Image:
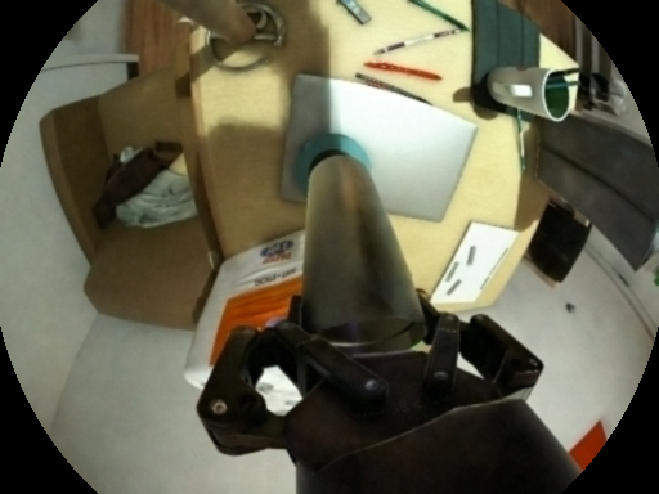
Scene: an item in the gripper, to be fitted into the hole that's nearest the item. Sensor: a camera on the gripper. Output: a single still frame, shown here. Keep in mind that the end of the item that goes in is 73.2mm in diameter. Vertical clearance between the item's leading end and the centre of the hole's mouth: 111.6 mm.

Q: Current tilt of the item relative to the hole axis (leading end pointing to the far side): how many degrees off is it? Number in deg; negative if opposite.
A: -9

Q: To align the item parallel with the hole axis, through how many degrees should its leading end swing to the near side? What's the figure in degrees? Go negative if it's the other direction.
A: -9

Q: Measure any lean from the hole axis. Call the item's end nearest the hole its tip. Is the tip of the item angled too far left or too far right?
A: Too far right

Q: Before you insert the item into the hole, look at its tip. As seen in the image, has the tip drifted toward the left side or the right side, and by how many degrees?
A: The right side, 3 degrees

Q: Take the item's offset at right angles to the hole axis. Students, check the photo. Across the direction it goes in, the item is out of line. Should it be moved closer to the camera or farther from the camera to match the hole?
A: Farther

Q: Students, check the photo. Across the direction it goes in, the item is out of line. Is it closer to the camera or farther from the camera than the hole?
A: Closer

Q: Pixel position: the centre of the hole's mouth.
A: (333, 173)

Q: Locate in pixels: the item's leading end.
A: (340, 182)

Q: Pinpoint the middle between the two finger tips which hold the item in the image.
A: (355, 300)

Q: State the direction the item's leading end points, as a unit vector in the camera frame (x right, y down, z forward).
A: [-0.05, -0.72, 0.69]

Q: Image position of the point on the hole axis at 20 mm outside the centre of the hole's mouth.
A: (334, 177)

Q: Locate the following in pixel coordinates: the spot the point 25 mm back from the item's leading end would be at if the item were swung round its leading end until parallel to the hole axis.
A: (342, 190)

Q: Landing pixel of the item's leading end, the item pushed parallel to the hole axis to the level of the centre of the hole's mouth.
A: (333, 157)
